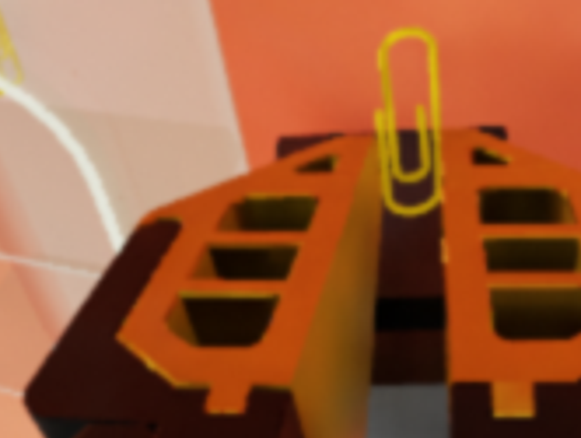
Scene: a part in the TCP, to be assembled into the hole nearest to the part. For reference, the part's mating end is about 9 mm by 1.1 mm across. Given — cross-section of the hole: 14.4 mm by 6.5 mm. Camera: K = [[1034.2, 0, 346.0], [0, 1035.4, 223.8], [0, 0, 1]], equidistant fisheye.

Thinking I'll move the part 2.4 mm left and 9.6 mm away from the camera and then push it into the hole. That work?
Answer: No. That move goes the wrong way. Twist the part 12° clockwise, as seen from its rear end. Move the part 2.4 mm left and 9.6 mm toward the camera. Then slide it straight in.
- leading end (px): (415, 213)
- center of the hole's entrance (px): (410, 313)
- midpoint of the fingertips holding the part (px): (412, 166)
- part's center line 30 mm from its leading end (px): (401, 59)
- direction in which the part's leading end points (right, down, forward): [0.11, 0.66, 0.75]
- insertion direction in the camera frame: [0.12, 0.67, 0.73]

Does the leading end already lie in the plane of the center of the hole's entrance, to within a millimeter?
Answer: no
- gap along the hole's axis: 11.9 mm
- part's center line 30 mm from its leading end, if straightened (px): (399, 56)
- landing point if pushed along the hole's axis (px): (420, 264)
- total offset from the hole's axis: 9.9 mm
